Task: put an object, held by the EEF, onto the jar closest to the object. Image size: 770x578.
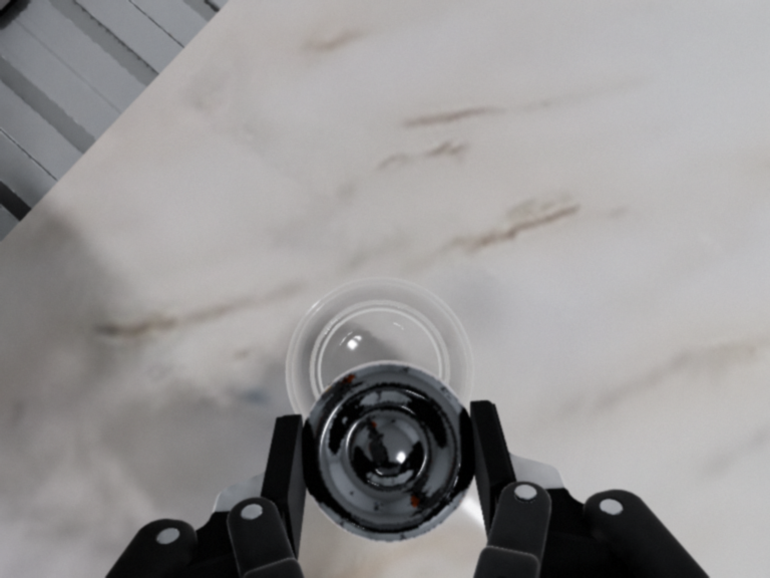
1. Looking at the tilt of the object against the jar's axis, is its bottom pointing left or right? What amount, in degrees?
1° right
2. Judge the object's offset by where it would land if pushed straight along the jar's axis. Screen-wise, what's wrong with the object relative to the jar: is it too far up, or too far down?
It's too far down on the screen.
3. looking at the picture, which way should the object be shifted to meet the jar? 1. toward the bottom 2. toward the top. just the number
2
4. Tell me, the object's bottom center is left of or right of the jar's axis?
right
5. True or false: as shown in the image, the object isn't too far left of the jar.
True
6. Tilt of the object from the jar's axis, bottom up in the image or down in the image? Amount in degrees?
0°
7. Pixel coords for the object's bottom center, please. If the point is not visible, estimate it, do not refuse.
(388, 447)
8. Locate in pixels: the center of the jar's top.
(380, 369)
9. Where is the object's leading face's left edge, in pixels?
(302, 447)
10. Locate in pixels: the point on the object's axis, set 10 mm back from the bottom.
(388, 450)
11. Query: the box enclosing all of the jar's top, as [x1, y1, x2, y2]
[311, 301, 448, 439]
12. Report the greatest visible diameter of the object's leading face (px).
176
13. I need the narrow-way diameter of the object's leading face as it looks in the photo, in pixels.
171
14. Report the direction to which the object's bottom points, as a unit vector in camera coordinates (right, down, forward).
[0.00, 0.13, 0.99]
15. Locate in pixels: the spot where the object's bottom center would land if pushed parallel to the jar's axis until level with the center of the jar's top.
(387, 440)
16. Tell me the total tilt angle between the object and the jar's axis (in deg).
1
